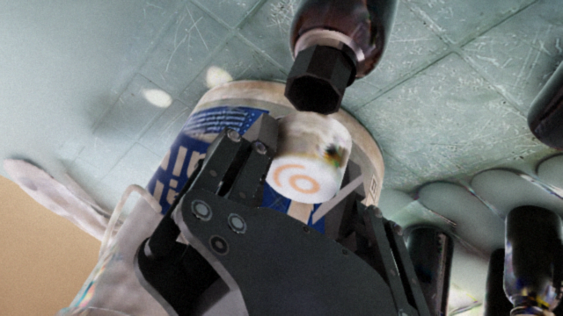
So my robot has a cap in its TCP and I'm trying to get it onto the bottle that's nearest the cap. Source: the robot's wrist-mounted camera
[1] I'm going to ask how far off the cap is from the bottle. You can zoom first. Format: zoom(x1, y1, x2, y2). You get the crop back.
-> zoom(230, 0, 440, 210)
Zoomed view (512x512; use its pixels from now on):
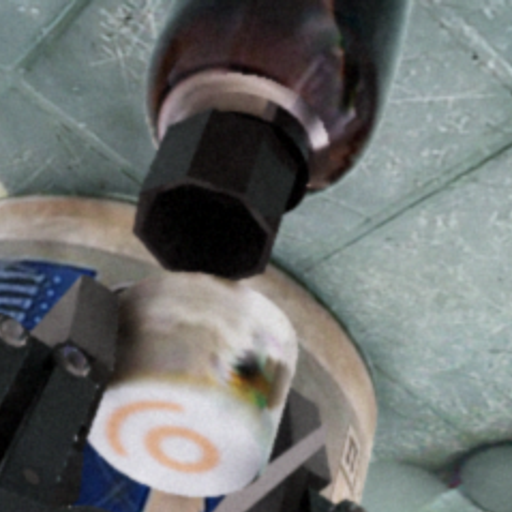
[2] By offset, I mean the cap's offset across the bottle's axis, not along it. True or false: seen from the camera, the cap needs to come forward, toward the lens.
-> False
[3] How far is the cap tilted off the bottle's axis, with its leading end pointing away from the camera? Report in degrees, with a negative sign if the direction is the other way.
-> 0
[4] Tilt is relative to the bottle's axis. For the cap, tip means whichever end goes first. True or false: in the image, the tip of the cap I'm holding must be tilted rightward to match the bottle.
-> True
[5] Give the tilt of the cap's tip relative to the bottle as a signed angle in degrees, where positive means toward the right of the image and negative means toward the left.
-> -2°
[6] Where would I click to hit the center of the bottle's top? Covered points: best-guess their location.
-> (202, 233)
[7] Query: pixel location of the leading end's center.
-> (202, 338)
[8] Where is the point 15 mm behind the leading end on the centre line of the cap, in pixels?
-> (180, 412)
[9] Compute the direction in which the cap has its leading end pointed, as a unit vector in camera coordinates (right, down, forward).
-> [0.26, -0.78, 0.57]
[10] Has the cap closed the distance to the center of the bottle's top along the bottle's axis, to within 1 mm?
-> no
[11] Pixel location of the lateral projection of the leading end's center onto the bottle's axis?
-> (166, 332)
